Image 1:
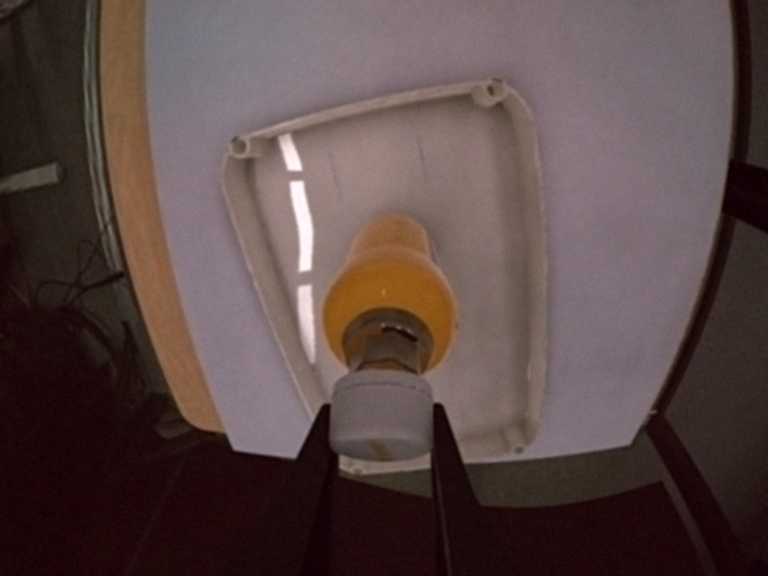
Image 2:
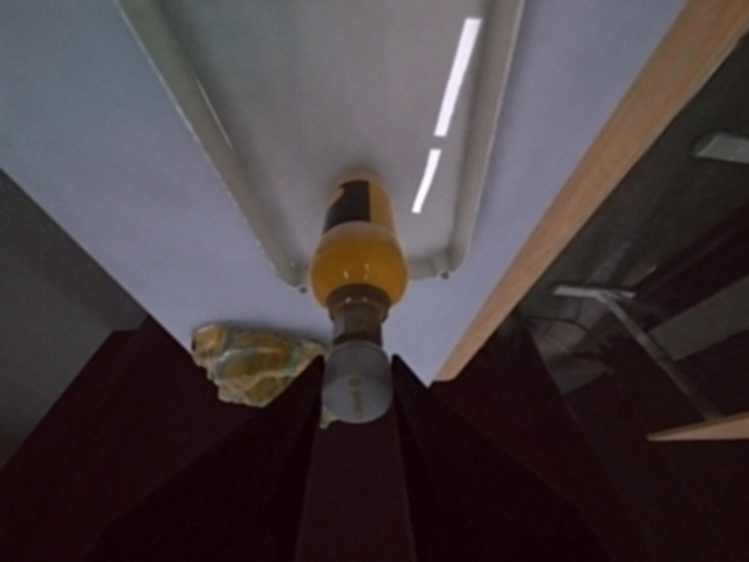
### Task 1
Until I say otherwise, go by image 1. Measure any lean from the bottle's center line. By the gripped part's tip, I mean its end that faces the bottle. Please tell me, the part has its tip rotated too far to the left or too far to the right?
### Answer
Too far to the left.
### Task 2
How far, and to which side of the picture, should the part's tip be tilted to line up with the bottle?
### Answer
2° to the right
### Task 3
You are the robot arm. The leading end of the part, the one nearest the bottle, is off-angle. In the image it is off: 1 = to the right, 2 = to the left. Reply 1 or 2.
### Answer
2
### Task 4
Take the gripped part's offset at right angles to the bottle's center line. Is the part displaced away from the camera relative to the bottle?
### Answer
No
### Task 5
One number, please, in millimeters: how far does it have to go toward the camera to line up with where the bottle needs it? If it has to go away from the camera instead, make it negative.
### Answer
-6 mm
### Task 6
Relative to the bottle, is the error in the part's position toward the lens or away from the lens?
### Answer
Toward the lens
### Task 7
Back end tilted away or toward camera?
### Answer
away
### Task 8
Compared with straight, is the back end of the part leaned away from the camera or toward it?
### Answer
Away from the camera
